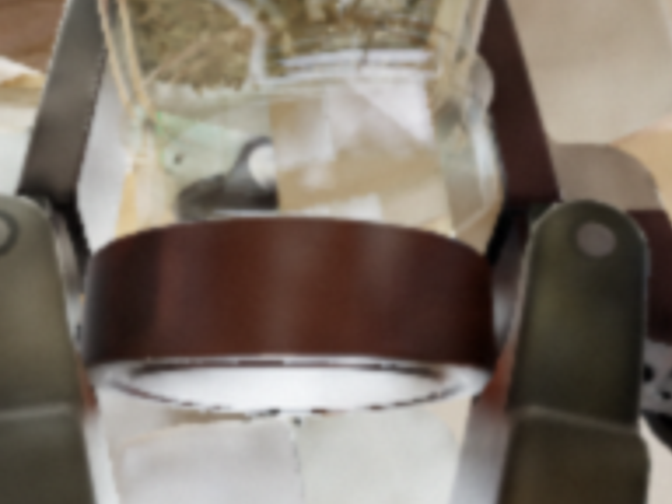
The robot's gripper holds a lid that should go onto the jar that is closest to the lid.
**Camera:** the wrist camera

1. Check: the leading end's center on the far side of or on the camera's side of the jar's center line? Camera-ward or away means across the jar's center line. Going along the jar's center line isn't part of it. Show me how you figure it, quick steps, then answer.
Leading end at (288, 279), jar at (321, 226)
Gap along the axis ≈ 3.7 mm
Pushed straight on, it lands at (284, 247)
Its miss has a component of 16.3 px away from the camera
Scale that way ≈ 2.81 px/mm
Offset = 16.3 / 2.81 = 5.8 mm
=> far side

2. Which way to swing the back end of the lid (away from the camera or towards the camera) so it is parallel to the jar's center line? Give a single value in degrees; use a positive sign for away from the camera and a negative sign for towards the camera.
1

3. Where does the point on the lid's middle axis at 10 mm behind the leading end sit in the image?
(286, 370)

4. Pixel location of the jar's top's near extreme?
(317, 157)

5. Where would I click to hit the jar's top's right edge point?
(498, 199)

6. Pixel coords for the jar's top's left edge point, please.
(141, 246)

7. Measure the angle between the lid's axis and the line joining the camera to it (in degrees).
75

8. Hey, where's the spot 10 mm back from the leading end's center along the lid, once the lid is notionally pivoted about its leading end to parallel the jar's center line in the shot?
(298, 370)

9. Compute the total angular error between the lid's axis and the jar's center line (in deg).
7
